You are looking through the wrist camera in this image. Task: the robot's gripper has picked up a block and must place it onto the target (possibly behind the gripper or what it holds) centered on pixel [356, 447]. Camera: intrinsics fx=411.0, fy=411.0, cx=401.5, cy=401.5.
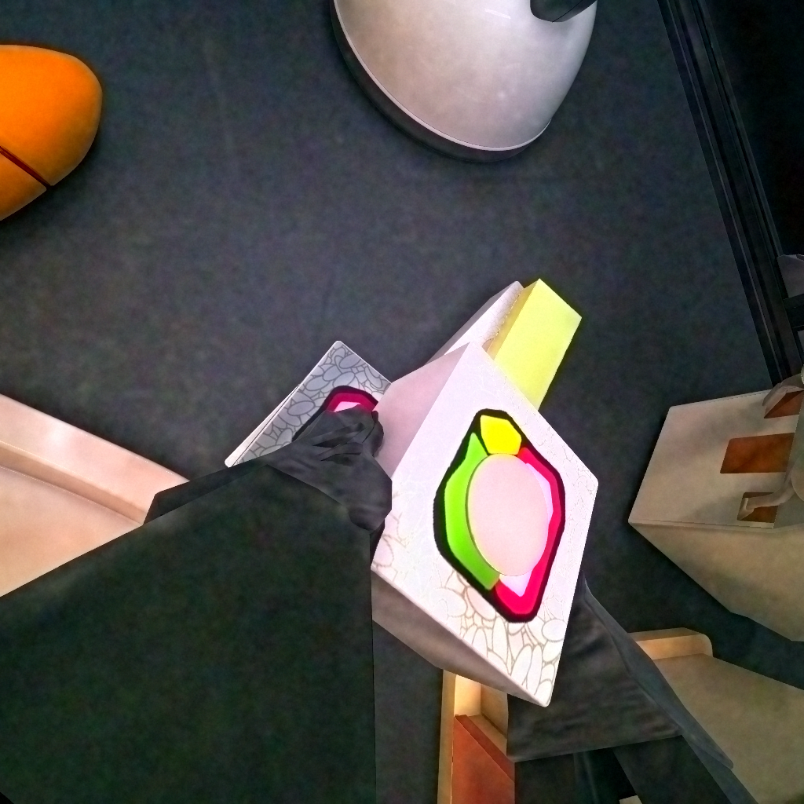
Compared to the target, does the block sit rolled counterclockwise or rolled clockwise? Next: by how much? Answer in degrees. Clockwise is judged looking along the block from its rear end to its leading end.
Clockwise, 2°

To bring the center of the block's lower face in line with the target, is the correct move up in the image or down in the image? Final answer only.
Up

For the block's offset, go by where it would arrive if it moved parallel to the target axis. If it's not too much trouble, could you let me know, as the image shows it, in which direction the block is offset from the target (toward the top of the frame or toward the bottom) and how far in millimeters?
Toward the bottom of the frame, 13.5 mm

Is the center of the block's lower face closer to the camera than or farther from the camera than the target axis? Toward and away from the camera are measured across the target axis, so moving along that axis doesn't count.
Farther

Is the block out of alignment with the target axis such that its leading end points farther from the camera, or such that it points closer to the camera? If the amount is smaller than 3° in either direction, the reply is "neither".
Closer

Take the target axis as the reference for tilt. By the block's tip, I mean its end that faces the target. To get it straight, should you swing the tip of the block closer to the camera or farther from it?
farther

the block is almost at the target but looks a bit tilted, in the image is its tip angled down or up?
its tip is angled down.

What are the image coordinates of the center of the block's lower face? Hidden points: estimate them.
(411, 514)

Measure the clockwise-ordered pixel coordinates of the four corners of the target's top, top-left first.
(338, 336), (455, 433), (375, 564), (233, 464)

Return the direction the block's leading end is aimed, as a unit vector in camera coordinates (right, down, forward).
[-0.58, 0.26, 0.77]

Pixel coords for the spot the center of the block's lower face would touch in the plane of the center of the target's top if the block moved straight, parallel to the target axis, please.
(378, 507)

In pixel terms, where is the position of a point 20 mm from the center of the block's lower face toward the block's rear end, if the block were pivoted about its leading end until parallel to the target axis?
(467, 526)
